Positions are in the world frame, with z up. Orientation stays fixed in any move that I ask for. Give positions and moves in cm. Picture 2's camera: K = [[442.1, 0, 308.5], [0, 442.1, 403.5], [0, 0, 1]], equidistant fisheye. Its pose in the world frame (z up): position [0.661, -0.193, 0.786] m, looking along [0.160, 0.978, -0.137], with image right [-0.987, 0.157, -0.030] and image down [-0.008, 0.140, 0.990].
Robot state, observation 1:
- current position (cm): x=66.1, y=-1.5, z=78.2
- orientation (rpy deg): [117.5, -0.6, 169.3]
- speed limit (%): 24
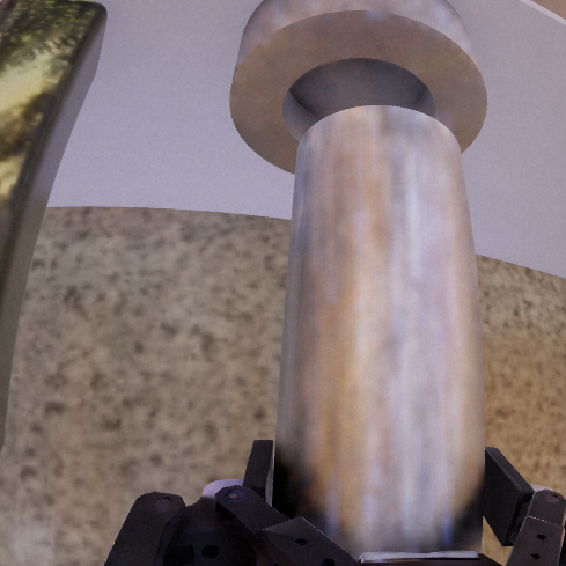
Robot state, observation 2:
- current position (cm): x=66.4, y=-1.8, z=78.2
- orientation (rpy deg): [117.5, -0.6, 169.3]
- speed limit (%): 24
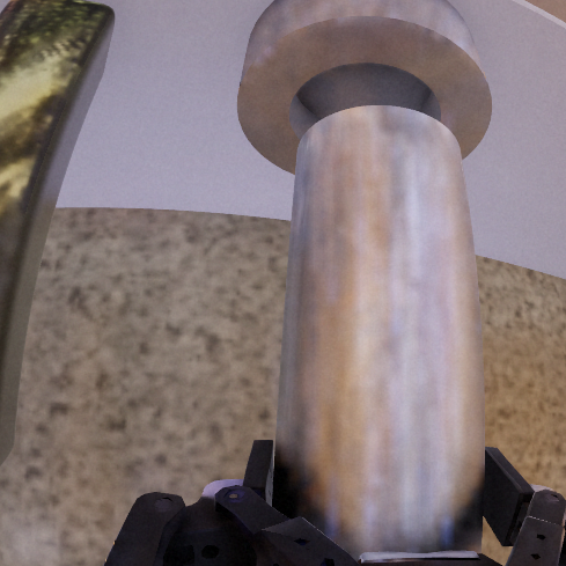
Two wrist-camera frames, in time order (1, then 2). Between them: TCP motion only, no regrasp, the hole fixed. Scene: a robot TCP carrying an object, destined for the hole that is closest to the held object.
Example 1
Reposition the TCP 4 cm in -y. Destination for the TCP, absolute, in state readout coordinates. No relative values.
x=66.4, y=-5.8, z=78.2

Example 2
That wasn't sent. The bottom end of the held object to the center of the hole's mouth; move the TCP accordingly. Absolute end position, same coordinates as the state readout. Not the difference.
x=66.9, y=-0.9, z=74.8
